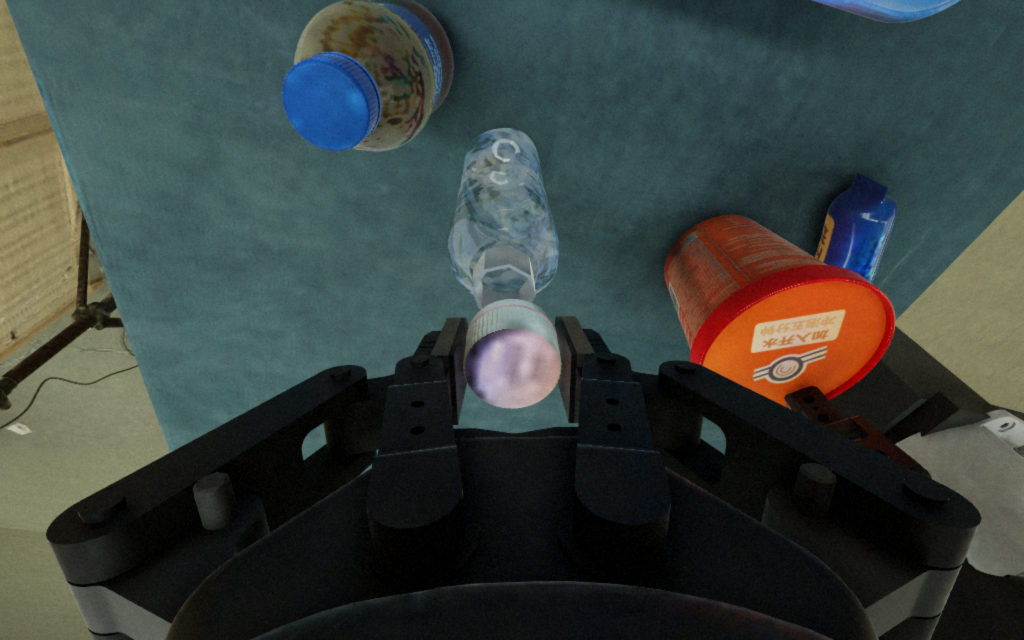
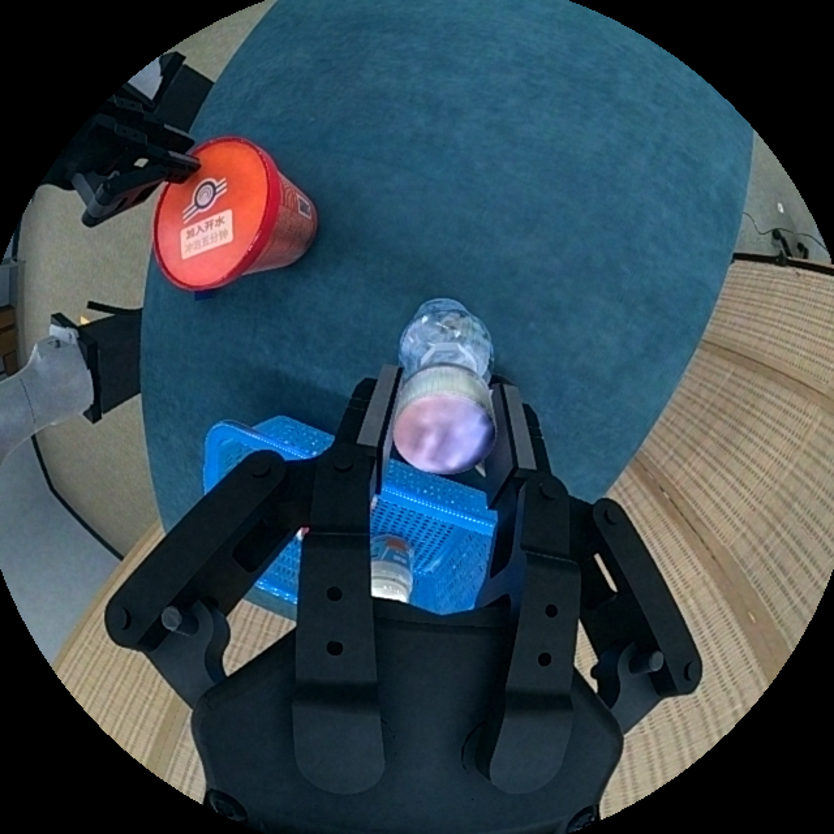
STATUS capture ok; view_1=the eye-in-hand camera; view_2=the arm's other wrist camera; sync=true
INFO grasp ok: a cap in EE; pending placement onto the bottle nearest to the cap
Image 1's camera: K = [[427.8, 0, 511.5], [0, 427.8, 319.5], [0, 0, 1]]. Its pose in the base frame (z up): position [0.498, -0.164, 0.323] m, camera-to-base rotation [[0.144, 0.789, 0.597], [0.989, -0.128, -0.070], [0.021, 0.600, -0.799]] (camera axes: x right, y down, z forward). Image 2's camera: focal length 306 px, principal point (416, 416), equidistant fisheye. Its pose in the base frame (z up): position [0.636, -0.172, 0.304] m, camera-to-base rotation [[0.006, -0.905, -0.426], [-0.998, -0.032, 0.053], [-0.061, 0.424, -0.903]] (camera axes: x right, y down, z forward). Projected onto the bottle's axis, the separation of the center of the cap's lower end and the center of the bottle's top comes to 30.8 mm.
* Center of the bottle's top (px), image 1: (504, 292)
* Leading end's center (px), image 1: (511, 339)
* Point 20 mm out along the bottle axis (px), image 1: (504, 321)
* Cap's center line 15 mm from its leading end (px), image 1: (512, 362)
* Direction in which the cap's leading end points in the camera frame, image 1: [-0.01, -0.46, 0.89]
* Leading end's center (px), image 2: (444, 403)
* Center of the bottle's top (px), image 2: (448, 377)
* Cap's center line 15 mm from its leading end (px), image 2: (444, 428)
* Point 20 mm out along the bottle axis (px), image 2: (450, 393)
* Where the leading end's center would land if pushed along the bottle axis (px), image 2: (443, 376)
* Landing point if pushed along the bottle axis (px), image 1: (510, 292)

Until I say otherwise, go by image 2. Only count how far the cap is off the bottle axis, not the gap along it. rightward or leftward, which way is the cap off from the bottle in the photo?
leftward

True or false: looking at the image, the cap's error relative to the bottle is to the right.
False

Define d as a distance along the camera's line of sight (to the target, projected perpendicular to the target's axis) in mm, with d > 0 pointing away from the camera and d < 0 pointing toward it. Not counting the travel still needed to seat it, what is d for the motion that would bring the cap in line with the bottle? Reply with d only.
0.8

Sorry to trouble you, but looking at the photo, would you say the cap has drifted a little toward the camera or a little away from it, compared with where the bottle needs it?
toward

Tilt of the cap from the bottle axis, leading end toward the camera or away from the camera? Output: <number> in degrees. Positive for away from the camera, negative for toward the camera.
-9

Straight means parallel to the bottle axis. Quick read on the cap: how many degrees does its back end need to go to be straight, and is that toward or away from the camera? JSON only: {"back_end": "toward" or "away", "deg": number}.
{"back_end": "toward", "deg": 9}

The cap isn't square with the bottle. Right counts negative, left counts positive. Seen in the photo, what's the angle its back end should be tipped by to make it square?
-2°

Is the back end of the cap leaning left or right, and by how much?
Left, 2°

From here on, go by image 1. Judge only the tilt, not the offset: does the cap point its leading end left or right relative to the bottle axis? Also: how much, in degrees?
1° right

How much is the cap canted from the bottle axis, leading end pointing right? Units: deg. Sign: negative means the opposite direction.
+1
